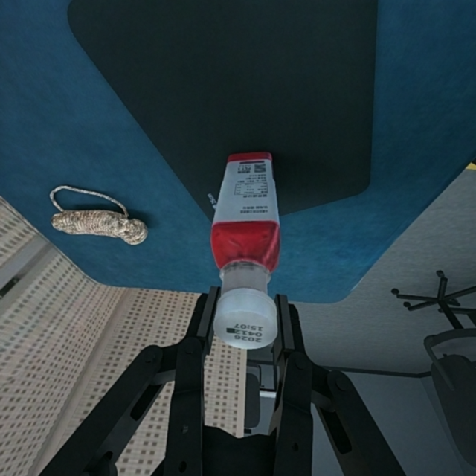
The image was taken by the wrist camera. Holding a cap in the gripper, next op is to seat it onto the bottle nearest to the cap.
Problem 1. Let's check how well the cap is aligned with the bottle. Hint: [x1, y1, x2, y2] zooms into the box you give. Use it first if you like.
[190, 260, 290, 360]
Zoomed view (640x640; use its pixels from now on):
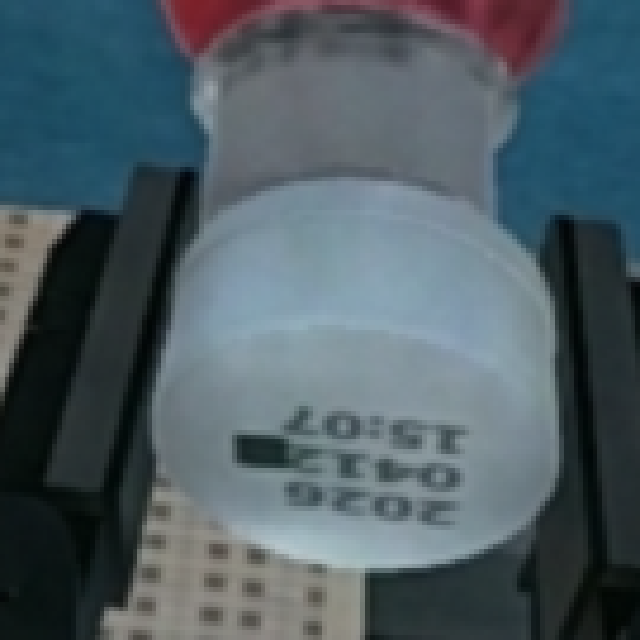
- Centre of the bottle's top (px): (346, 238)
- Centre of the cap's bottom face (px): (361, 311)
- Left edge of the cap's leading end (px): (175, 293)
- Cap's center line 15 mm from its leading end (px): (352, 443)
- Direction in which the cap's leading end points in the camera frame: [0.10, -0.53, 0.84]
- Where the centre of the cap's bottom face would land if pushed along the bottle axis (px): (365, 229)
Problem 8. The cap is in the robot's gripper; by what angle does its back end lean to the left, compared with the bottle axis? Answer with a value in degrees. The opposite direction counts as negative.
1.3
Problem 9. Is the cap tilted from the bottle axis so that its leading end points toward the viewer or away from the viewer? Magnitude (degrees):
Away, 15.4°
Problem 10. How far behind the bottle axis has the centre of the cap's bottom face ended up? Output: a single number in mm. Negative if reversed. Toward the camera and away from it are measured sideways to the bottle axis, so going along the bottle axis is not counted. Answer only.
-2.5
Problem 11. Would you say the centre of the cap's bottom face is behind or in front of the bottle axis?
In front
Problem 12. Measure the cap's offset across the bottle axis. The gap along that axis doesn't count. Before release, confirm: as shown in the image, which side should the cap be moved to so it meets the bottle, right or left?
Left
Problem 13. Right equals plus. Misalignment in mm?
2.1 mm
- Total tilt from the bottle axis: 15.4°
